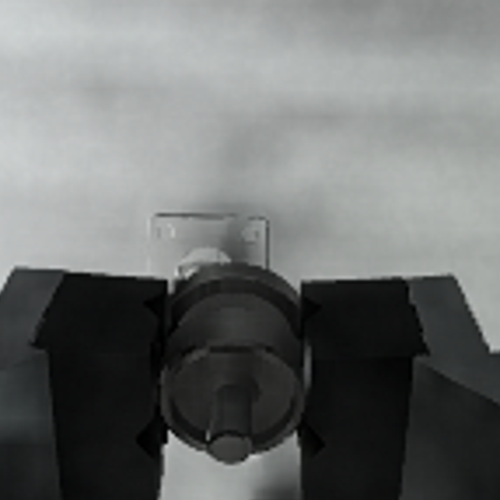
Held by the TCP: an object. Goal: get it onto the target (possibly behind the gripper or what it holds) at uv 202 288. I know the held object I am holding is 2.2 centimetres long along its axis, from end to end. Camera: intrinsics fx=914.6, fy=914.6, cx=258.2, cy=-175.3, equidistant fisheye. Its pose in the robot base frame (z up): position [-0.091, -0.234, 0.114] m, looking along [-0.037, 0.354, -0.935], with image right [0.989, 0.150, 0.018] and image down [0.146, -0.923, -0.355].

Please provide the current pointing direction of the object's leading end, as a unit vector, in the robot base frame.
[-0.04, 0.33, -0.94]
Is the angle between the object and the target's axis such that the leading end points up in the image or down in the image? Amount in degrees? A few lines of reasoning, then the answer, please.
Leading end at [235, 322]
20 mm back along its center line: [230, 434]
If it were straight, that would be at [233, 363]
The difference has a component of 74.1 px down in the image
At about 11.02 px/mm, that's 74.1 / 11.02 = 6.7 mm
Its back end leans asin(6.7 / 20) = 20° that way, so its leading end points up in the image
So: Up, 20 deg
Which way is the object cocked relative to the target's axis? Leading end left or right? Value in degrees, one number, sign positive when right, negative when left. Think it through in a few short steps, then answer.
Leading end at [235, 322]
20 mm back along its center line: [230, 434]
If it were straight, that would be at [233, 363]
The difference has a component of 3.3 px left
At about 12.21 px/mm, that's 3.3 / 12.21 = 0.3 mm
Its back end leans asin(0.3 / 20) = 1° that way, so its leading end points right
So: 1
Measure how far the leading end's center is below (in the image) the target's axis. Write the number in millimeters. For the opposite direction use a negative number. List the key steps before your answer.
Leading end at [235, 322], target at [202, 288]
Gap along the axis ≈ 27.6 mm
Pushed straight on, it lands at [236, 286]
Its miss has a component of 2.8 px up in the image
Scale that way ≈ 7.21 px/mm
Offset = 2.8 / 7.21 = 0.4 mm
So: -0.4
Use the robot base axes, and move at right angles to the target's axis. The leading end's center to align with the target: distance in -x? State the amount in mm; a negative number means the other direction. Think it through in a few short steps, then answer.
Move right ≈ -4.5 mm, along [0.99, 0.15, 0.00]
Move down in the image ≈ 0.4 mm, along [0.15, -0.99, 0.00]
x: -4.5 × 0.99 + 0.4 × 0.15 = -4.4 mm
So: 4.4
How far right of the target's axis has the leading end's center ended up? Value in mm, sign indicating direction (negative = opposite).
4.5
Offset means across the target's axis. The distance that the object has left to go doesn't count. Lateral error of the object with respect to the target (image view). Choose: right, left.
Right
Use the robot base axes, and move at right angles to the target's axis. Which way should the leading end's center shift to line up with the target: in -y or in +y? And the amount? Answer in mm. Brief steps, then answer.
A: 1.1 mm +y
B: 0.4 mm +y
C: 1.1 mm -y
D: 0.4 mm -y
Move right ≈ -4.5 mm, along [0.99, 0.15, 0.00]
Move down in the image ≈ 0.4 mm, along [0.15, -0.99, 0.00]
y: -4.5 × 0.15 + 0.4 × -0.99 = -1.1 mm
So: C
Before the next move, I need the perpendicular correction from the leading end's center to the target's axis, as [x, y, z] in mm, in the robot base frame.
[-4.4, -1.1, 0.0]
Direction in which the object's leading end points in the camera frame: [0.00, 0.02, 1.00]
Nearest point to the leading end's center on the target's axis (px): [191, 325]
